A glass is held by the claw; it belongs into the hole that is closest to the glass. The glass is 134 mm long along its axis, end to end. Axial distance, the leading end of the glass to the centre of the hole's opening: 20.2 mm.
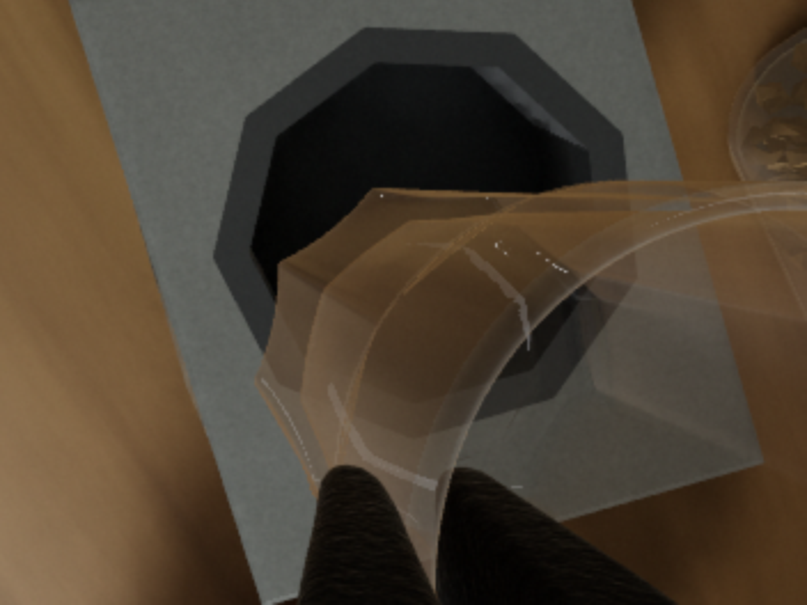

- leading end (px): (423, 354)
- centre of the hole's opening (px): (426, 231)
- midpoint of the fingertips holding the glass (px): (392, 509)
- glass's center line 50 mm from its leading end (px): (514, 409)
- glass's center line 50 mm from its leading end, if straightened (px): (490, 448)
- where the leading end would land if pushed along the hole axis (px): (402, 325)

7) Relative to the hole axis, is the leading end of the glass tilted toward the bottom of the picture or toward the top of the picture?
down

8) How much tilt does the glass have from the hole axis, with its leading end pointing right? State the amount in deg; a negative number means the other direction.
-5

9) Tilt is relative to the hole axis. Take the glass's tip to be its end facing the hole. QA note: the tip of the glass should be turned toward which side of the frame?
Right

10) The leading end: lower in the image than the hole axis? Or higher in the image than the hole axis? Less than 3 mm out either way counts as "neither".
lower

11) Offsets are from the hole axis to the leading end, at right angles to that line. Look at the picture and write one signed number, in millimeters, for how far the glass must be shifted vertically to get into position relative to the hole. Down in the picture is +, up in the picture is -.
-21 mm
